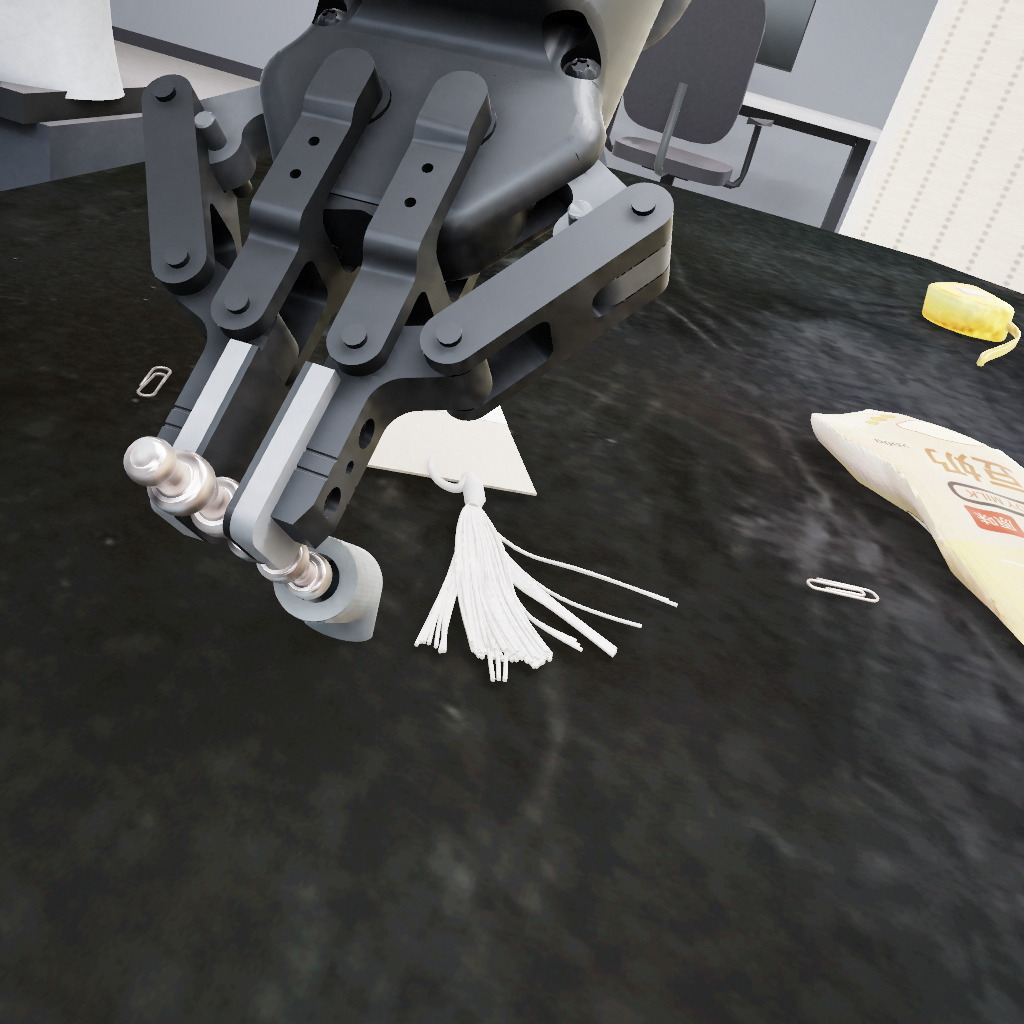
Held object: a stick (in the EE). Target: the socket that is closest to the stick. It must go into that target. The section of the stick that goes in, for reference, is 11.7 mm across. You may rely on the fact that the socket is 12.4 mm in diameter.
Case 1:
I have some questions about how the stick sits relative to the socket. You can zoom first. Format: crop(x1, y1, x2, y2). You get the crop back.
crop(270, 520, 370, 620)
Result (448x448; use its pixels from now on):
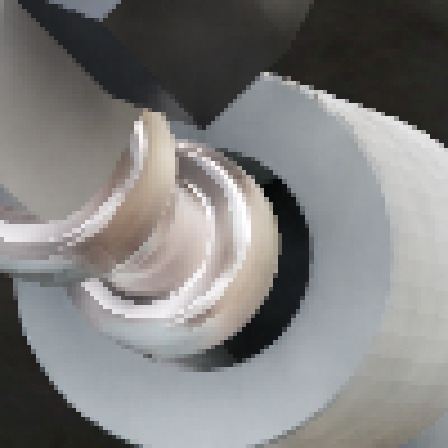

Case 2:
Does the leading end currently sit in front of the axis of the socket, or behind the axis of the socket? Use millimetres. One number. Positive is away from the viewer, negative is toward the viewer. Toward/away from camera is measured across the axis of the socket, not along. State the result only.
0.2

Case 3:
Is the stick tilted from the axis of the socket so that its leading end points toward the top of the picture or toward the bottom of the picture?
down

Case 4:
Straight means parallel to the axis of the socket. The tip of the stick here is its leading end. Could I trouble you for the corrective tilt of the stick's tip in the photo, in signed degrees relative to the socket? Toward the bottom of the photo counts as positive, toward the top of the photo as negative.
-9.6°

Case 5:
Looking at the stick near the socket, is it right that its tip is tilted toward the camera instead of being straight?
Yes

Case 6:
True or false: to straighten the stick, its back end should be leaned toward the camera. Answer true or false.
true
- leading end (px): (185, 260)
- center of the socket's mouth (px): (202, 259)
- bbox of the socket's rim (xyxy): [95, 148, 310, 371]
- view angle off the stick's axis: 24.4°
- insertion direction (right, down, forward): [0.08, 0.13, 0.99]
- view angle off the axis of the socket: 16.8°
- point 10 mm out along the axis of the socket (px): (148, 248)
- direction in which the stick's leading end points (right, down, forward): [0.14, 0.30, 0.94]
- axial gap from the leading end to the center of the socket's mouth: 2.4 mm
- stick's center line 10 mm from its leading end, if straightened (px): (129, 249)
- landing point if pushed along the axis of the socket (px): (197, 262)
